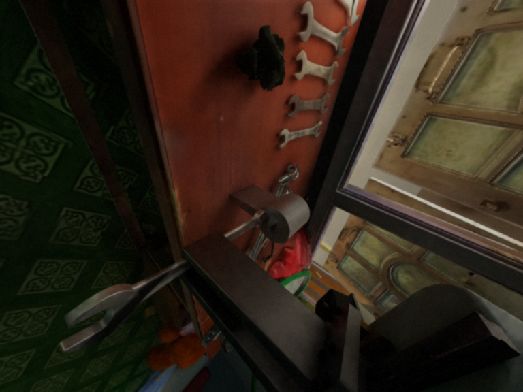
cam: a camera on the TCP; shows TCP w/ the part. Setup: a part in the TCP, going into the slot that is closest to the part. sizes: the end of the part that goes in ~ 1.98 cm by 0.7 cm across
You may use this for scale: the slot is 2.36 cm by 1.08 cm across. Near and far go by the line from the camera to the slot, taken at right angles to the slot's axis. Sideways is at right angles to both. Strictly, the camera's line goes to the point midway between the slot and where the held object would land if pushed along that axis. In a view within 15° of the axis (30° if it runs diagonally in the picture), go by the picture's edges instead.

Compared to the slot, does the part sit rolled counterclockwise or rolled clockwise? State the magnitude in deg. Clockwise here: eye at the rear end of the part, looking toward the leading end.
clockwise, 2 degrees

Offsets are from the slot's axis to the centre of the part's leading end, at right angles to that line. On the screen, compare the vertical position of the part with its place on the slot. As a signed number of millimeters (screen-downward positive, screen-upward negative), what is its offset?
-14.2 mm

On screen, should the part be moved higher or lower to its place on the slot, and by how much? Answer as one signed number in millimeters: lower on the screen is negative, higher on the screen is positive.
-14.2 mm

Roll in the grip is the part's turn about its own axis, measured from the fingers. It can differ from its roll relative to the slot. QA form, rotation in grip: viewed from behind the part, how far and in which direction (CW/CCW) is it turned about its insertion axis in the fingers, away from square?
8° CCW

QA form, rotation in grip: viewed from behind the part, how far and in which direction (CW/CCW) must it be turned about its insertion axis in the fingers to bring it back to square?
8° CW

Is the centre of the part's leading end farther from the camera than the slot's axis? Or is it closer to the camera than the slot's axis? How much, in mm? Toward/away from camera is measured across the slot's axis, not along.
farther, 1.4 mm

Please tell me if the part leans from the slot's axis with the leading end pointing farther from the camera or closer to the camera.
farther
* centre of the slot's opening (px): (272, 225)
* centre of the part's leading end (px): (263, 215)
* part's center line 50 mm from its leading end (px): (235, 233)
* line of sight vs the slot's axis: 48 degrees
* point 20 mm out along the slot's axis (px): (260, 233)
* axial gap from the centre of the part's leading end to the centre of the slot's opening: 1.9 mm
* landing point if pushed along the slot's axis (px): (264, 215)
